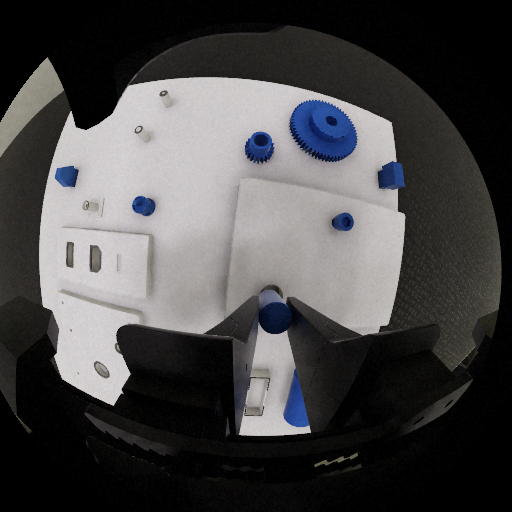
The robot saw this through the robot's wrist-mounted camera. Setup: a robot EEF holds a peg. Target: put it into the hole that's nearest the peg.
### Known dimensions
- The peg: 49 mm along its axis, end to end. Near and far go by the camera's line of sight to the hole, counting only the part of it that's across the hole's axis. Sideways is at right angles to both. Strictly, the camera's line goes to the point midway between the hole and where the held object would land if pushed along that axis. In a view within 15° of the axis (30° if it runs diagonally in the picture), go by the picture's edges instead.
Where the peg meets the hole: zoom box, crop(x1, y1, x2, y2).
crop(210, 280, 310, 380)
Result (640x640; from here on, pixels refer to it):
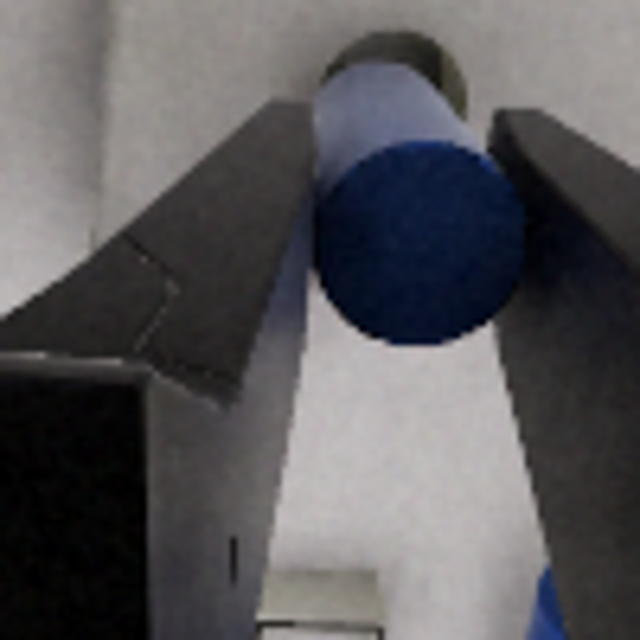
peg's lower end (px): [376, 131]
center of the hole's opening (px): [392, 104]
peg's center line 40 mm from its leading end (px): [411, 218]
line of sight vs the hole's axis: 18°
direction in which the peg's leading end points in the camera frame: [0.00, 0.05, 1.00]
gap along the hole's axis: 2.1 mm
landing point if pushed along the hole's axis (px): [374, 126]
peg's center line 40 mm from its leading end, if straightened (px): [445, 274]
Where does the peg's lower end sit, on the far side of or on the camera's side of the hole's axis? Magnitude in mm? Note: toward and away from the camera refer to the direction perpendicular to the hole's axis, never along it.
far side, 1.3 mm
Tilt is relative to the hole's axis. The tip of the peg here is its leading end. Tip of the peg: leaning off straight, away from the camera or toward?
Away
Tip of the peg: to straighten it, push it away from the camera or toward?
Toward
